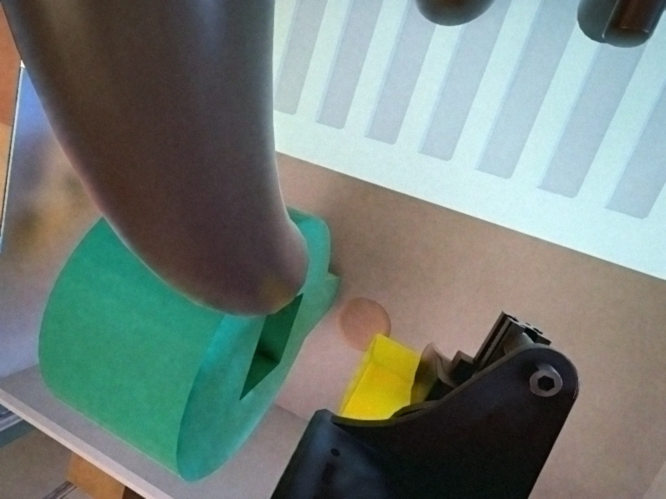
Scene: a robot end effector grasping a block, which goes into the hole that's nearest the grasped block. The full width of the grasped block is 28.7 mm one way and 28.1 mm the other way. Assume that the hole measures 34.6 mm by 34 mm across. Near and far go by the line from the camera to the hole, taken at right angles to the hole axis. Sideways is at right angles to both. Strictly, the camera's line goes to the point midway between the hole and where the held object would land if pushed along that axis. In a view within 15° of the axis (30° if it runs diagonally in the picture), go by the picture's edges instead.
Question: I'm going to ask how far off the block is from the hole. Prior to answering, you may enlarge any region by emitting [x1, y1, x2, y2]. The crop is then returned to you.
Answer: [160, 180, 460, 480]
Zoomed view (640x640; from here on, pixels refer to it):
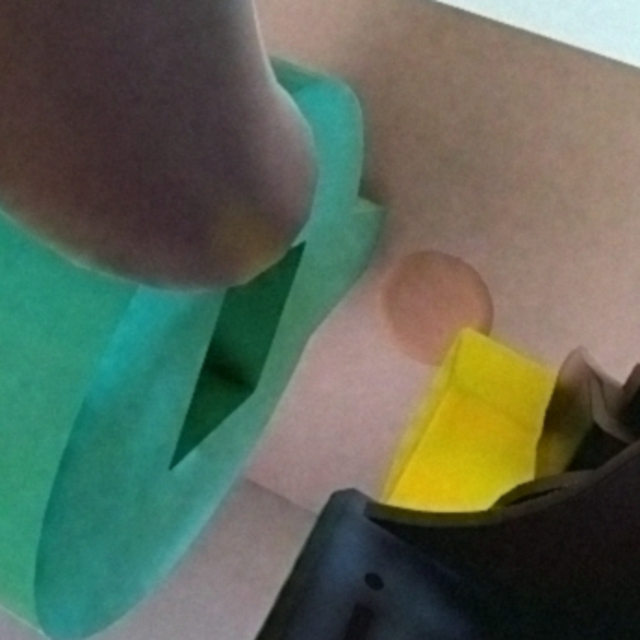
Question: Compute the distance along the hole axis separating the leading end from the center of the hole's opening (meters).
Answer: 0.0335 m
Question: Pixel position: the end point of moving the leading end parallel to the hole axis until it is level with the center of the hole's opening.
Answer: x=253, y=337
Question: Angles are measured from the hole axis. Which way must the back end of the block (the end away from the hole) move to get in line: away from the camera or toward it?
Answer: Toward it
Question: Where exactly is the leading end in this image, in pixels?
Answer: x=420, y=418
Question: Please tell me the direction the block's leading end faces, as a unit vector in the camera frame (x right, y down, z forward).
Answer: [-0.88, -0.45, 0.13]
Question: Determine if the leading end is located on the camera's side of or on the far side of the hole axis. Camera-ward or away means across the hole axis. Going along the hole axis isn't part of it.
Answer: far side
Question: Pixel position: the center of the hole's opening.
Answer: x=243, y=345
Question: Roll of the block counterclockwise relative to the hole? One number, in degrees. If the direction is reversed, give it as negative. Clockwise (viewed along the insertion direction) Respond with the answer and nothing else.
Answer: -1.6
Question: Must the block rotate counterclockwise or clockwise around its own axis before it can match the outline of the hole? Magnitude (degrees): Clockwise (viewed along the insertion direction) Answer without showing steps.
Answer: counterclockwise, 1.6°
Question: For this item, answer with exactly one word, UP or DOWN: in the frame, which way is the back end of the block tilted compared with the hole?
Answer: DOWN
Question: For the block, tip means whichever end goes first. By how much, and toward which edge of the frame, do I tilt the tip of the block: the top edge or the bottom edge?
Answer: 3.3° toward the bottom edge
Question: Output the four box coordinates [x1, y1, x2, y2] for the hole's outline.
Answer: [167, 238, 307, 473]
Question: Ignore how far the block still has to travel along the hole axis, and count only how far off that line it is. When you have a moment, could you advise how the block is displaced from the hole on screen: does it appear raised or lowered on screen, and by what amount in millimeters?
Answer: Raised, 1.9 mm
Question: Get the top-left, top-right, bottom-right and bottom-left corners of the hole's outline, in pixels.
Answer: x=228, y=285, x=307, y=238, x=255, y=391, x=167, y=473
